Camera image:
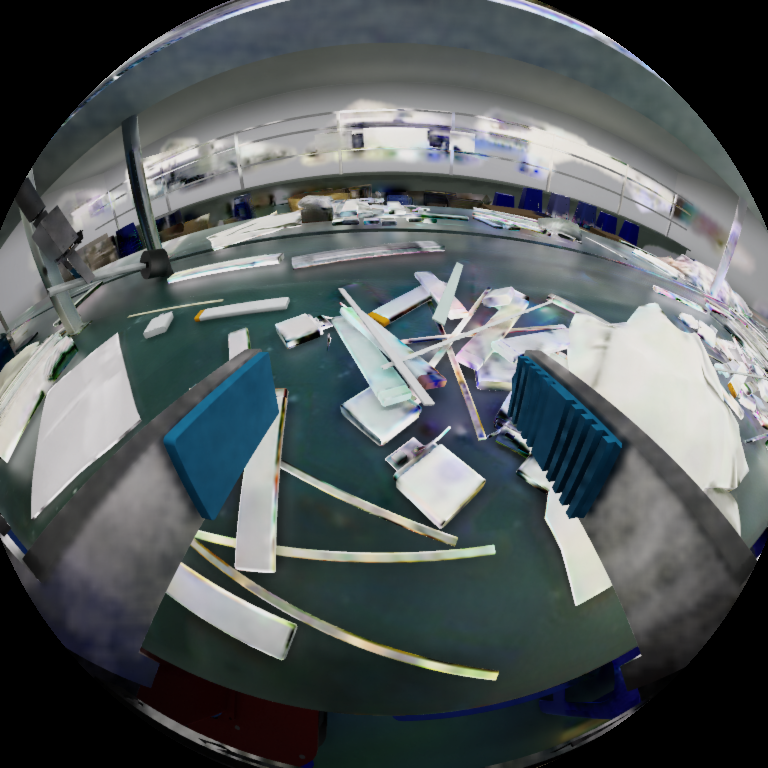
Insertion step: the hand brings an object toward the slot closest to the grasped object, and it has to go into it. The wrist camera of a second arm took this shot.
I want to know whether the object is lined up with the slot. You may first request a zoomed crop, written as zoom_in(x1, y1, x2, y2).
zoom_in(80, 220, 180, 320)
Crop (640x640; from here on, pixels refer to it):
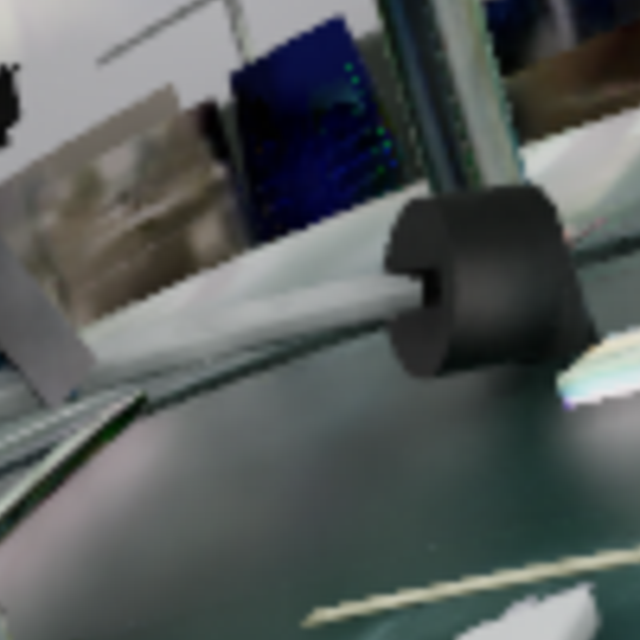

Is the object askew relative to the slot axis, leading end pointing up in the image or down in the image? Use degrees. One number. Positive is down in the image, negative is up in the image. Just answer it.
-1
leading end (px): [398, 291]
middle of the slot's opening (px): [417, 289]
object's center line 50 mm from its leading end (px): [288, 316]
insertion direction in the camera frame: [0.31, -0.39, 0.87]
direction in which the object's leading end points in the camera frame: [0.26, -0.42, 0.87]

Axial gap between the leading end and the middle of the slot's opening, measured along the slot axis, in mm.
Unclear from this far: about 0 to 58 mm. A closer look would settle it.
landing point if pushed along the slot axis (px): [414, 288]
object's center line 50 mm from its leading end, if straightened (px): [285, 314]
